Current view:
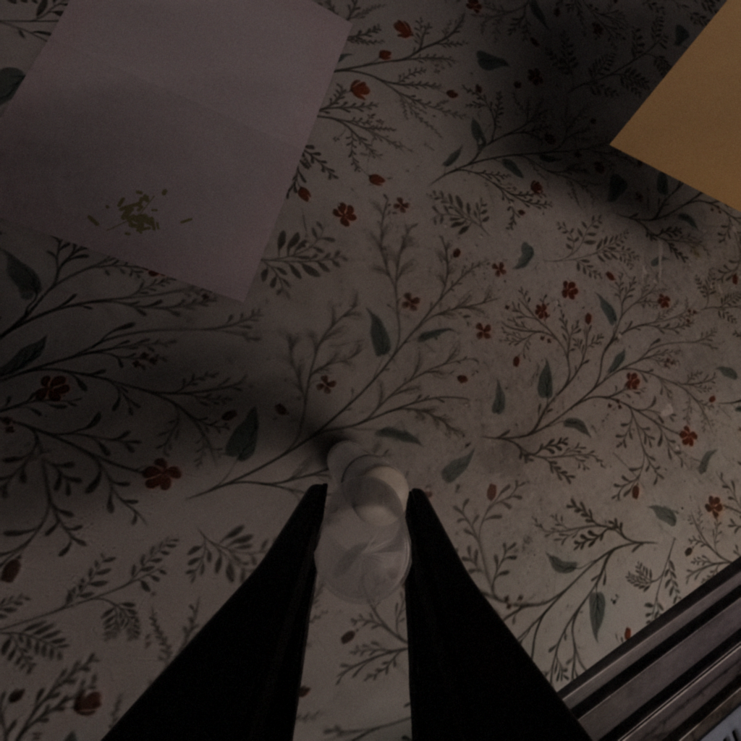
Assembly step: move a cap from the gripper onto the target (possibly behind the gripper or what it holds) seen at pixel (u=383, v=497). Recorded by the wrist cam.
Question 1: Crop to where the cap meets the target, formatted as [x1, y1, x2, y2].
[300, 450, 450, 600]
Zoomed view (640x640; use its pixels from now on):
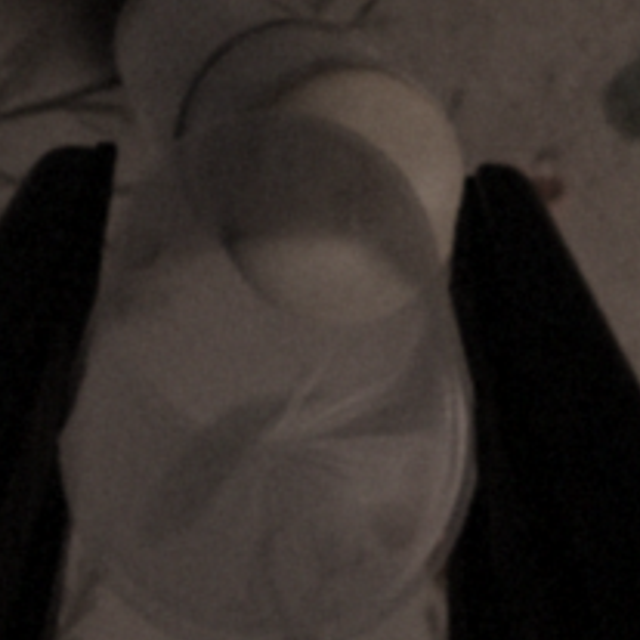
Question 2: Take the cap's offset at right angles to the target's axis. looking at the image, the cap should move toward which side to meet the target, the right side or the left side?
the right side
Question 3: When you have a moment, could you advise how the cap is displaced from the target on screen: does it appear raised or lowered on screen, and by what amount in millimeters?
Lowered, 2.0 mm
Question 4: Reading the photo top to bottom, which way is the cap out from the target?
Toward the bottom
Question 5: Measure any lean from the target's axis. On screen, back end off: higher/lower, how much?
Lower, 4°
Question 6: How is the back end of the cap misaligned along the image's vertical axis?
Tilted down
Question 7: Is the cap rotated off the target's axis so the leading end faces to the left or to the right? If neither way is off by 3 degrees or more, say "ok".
Right
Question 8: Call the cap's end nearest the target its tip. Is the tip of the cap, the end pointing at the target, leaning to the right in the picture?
Yes
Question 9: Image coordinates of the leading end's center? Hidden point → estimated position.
[272, 279]
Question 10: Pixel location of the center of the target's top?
[354, 200]
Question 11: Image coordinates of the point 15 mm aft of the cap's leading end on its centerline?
[271, 369]
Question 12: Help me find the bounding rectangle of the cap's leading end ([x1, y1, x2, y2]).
[105, 109, 439, 451]
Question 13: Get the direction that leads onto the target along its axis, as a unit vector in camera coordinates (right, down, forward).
[-0.23, 0.12, 0.97]
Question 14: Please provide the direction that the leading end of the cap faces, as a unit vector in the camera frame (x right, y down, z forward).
[-0.01, 0.05, 1.00]
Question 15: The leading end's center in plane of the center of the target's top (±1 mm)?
No
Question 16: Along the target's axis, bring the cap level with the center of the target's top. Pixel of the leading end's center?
[242, 232]
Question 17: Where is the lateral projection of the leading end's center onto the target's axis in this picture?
[396, 242]
